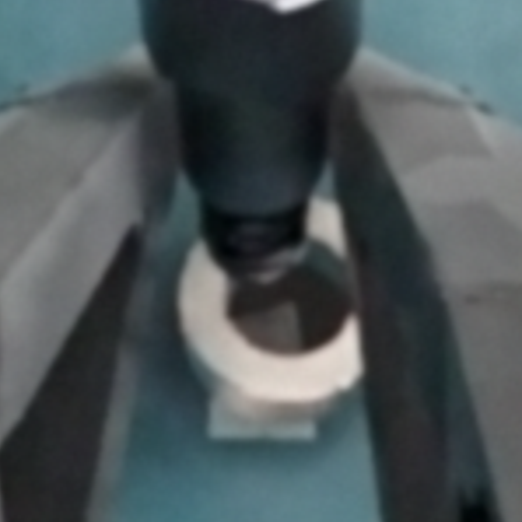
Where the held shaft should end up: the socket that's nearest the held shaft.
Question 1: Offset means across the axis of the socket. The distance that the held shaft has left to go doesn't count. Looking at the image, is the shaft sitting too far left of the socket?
Yes

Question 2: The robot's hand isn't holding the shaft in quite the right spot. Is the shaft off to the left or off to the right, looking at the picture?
It's off to the left.

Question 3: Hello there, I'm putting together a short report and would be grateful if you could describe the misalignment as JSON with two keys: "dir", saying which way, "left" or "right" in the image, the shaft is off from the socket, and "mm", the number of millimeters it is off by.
{"dir": "left", "mm": 4}

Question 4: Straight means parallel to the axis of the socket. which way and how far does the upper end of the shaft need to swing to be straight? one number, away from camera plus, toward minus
-6°

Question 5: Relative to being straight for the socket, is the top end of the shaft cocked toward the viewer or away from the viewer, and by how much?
Away from the viewer, 6°

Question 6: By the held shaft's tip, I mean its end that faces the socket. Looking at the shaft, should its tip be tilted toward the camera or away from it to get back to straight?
away

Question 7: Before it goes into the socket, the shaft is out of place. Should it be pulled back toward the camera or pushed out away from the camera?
Pulled back

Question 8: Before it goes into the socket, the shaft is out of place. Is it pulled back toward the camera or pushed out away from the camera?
Pushed out

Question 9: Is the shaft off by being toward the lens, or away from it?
Away from the lens, 2 mm.
